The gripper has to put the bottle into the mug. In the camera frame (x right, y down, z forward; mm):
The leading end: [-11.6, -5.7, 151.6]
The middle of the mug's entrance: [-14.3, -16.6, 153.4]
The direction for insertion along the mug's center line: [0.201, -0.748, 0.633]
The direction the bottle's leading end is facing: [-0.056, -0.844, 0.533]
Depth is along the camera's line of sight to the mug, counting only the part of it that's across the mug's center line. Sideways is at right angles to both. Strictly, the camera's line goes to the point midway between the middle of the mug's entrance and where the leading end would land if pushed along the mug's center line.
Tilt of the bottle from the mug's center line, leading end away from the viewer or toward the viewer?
toward
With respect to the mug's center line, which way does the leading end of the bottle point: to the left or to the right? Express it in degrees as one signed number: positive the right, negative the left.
-16
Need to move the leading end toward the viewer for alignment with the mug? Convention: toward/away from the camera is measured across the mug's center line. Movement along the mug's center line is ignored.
yes
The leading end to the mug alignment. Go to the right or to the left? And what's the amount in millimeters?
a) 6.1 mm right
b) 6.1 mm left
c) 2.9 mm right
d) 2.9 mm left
b
